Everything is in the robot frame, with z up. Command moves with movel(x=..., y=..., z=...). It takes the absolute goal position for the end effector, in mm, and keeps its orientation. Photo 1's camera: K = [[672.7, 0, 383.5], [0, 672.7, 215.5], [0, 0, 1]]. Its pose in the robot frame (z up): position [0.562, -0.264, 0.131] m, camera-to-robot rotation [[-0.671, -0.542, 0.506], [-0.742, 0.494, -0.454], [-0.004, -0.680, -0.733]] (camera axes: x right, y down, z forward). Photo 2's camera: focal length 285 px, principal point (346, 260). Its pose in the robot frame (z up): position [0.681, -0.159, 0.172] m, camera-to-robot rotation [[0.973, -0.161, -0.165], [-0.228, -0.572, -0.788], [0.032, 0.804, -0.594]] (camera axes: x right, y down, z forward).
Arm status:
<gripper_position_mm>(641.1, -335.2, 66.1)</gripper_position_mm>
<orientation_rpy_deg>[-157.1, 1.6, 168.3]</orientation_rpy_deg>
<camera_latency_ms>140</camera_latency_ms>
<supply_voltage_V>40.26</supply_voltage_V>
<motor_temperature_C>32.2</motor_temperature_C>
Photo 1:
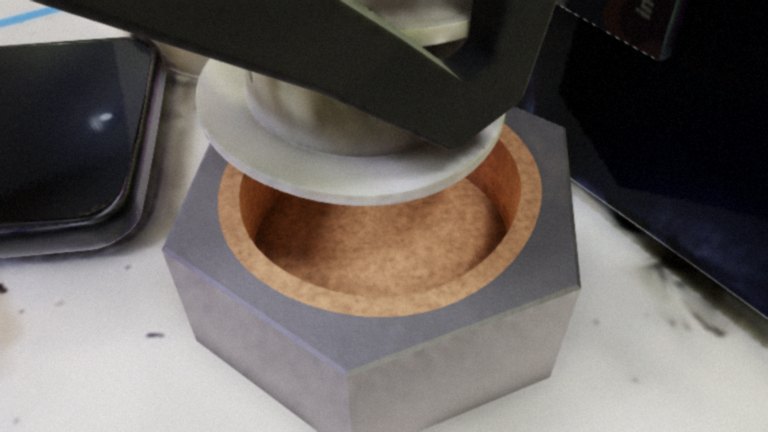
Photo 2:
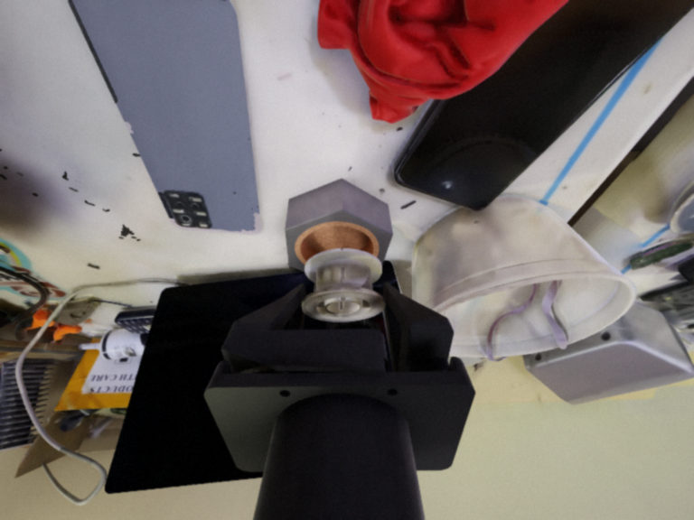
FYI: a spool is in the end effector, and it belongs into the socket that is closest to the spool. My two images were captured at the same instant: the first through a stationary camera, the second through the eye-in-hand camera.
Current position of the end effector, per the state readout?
(641.1, -335.2, 66.1)

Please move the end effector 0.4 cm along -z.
movel(x=641.1, y=-335.2, z=62.1)
